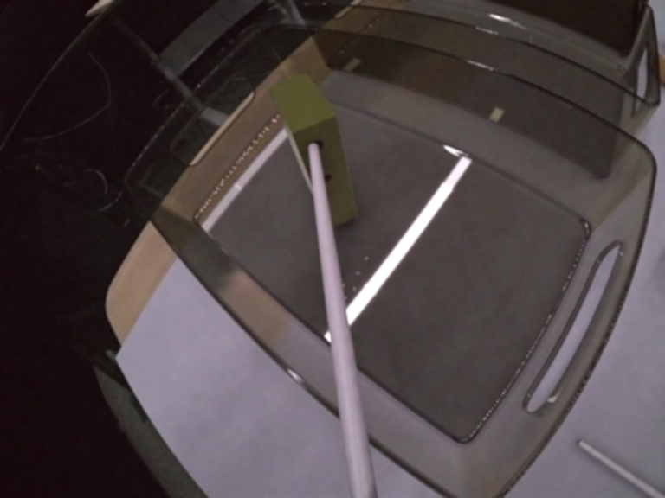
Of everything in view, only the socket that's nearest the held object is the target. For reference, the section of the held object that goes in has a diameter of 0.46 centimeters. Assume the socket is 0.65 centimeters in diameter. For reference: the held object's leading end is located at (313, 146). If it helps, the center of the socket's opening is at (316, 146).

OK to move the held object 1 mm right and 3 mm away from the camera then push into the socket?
Not yet. Tilt the held object's rear end 12 degrees right and 10 degrees away from the camera, pivoting on its leading end. Then make that move, and slide it straight in.
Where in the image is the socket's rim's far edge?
(319, 150)
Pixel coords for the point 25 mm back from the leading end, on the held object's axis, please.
(319, 187)
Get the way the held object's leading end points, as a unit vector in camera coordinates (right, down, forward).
[-0.13, -0.83, 0.55]
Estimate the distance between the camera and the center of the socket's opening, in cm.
13.6 cm
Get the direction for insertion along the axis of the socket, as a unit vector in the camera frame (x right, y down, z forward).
[-0.38, -0.82, 0.43]
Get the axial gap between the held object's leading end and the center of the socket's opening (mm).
1
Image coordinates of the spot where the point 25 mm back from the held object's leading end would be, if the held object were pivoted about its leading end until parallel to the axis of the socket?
(336, 188)
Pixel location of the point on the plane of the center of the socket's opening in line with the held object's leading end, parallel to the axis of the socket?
(312, 143)
